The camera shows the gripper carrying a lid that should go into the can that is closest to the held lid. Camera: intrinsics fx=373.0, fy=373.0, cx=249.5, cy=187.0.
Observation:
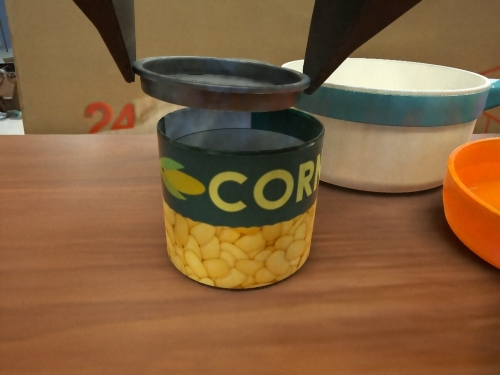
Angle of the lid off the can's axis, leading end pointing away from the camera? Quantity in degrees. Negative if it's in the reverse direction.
-1
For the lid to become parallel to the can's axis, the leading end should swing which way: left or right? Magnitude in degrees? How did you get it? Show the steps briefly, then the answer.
Leading end at (222, 91)
10 mm back along its center line: (224, 64)
If it were straight, that would be at (222, 64)
The difference has a component of 1.8 px right
At about 2.7 px/mm, that's 1.8 / 2.7 = 0.7 mm
Its back end leans asin(0.7 / 10) = 4° that way, so its leading end points left
Answer: Right, 4 degrees
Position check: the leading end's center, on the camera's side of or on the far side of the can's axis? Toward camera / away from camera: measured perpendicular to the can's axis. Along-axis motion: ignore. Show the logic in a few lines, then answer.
Leading end at (222, 91), can at (241, 122)
Gap along the axis ≈ 10.4 mm
Pushed straight in, it lands at (222, 118)
Its miss has a component of 3.8 px away from the camera
Scale that way ≈ 0.72 px/mm
Offset = 3.8 / 0.72 = 5.3 mm
Answer: Far side
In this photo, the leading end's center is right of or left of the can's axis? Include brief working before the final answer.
Leading end at (222, 91), can at (241, 122)
Gap along the axis ≈ 10.4 mm
Pushed straight in, it lands at (222, 118)
Its miss has a component of 18.5 px left
Scale that way ≈ 2.57 px/mm
Offset = 18.5 / 2.57 = 7.2 mm
Answer: Left
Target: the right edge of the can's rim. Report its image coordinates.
(321, 123)
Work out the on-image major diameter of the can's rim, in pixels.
162 px
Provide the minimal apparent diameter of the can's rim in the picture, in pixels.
47 px
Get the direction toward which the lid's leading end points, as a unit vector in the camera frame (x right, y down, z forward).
[-0.09, 0.90, 0.43]
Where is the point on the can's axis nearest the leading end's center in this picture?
(241, 95)
